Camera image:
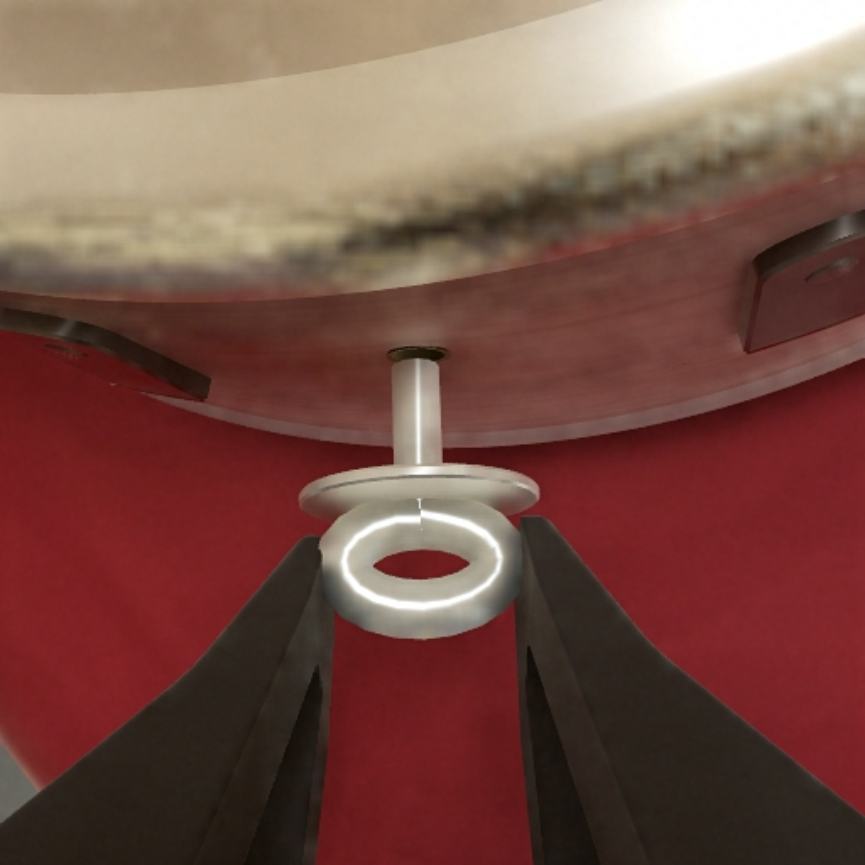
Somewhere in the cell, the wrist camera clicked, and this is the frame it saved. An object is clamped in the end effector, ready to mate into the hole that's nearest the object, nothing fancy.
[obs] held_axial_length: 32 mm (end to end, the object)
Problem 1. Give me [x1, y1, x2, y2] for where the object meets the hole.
[190, 250, 570, 630]
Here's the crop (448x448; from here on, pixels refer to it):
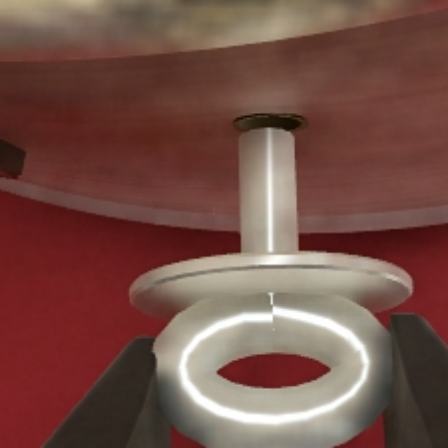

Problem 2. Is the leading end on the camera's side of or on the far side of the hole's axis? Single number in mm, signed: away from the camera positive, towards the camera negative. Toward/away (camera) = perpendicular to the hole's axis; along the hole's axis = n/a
-3.7

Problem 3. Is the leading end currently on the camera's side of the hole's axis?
yes

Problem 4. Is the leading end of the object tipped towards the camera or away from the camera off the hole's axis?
away

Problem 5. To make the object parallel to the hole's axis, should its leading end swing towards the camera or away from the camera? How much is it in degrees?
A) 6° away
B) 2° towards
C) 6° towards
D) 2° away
C

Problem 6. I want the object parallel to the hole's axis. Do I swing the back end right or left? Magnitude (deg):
1° left

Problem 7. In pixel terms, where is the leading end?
(266,137)

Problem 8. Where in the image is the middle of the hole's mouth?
(270,125)

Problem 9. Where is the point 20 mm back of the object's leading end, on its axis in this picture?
(272,334)

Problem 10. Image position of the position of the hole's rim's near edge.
(270,118)

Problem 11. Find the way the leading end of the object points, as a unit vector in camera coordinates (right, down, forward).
[-0.04, -0.96, 0.28]

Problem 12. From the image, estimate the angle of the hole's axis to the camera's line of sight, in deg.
76

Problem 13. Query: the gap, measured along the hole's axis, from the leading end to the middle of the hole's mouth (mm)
2.2

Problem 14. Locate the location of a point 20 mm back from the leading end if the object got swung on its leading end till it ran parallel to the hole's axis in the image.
(270,337)

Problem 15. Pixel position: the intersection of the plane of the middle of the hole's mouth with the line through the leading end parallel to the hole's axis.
(265,116)

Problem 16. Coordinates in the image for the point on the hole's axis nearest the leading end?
(271,146)

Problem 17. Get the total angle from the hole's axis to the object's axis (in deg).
6
